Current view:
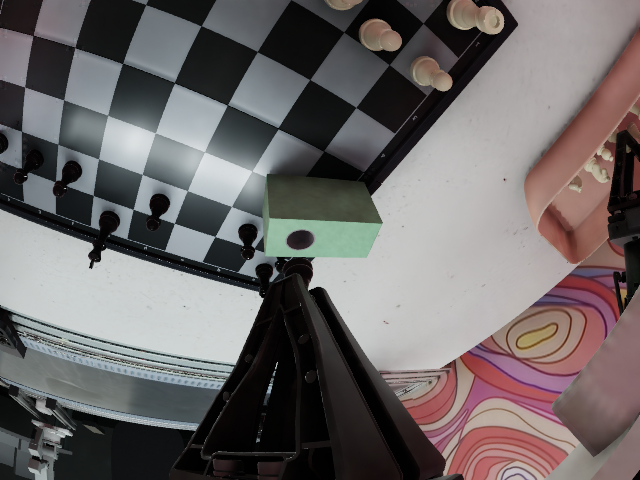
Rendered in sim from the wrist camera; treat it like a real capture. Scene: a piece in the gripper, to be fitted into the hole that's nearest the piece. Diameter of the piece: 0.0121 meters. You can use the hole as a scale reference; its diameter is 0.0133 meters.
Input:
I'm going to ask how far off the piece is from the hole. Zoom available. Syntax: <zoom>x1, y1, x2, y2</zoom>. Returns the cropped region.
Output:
<zoom>240, 160, 360, 280</zoom>
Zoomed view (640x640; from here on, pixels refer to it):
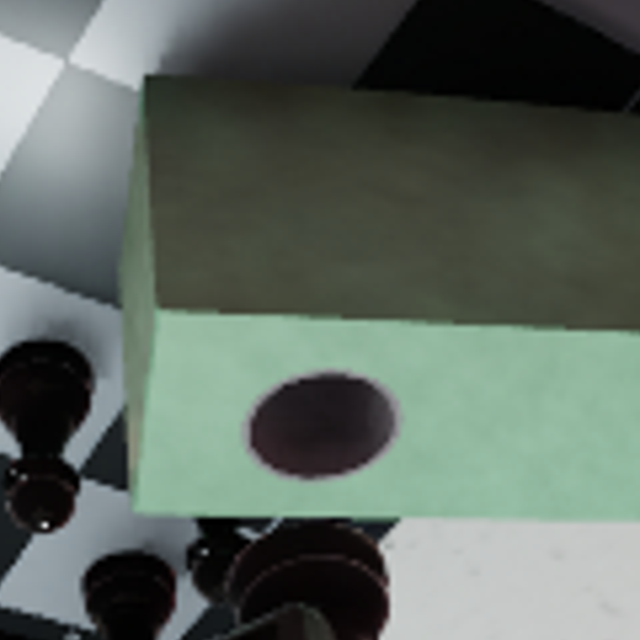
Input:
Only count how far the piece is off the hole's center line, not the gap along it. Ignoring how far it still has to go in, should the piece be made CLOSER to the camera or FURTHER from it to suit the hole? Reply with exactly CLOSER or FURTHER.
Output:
FURTHER
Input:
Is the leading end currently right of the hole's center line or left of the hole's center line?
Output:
left
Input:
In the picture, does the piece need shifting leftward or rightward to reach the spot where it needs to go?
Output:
It needs shifting rightward.
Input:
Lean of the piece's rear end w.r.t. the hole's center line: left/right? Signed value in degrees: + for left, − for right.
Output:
-1
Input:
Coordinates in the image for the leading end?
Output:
[305, 572]
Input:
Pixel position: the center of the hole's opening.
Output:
[322, 427]
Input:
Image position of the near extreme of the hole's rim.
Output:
[314, 375]
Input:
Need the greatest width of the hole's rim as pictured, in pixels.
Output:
147
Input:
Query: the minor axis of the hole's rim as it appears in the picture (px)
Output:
102
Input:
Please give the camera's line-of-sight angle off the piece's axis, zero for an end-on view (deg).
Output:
50
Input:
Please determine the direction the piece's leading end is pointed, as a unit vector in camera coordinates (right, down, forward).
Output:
[-0.19, -0.69, 0.70]
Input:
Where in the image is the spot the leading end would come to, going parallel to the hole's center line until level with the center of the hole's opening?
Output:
[273, 357]
